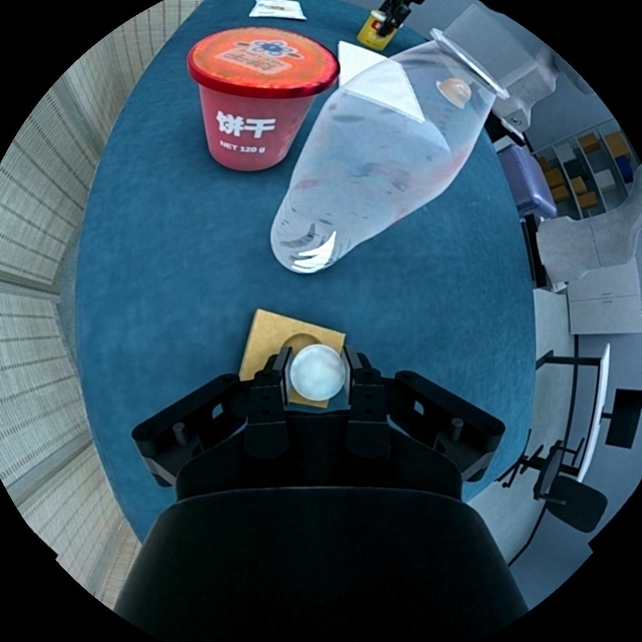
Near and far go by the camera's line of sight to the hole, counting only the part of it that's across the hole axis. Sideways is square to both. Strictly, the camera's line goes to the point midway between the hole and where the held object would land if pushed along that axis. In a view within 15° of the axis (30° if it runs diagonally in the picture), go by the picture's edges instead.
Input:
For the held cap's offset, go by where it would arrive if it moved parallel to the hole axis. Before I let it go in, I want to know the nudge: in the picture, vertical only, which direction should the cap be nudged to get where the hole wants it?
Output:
Up
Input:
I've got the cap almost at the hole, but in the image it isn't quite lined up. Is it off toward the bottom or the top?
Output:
bottom
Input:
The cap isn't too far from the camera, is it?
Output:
Yes, it is.
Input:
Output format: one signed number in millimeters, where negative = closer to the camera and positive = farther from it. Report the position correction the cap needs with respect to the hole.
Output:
-3.8
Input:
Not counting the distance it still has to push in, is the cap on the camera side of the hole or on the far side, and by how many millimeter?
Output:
On the far side, 3.8 mm.
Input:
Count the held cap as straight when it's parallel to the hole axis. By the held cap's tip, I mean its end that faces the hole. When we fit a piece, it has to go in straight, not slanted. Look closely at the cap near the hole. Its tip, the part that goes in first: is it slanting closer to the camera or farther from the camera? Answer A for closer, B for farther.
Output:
B
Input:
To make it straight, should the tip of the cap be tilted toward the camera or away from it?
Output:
The tip should be tilted 16° toward the camera.
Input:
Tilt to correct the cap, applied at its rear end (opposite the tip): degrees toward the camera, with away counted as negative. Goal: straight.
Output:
-16°
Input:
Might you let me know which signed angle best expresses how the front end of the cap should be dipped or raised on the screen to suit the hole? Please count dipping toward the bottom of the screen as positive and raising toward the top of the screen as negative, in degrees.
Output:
+8°
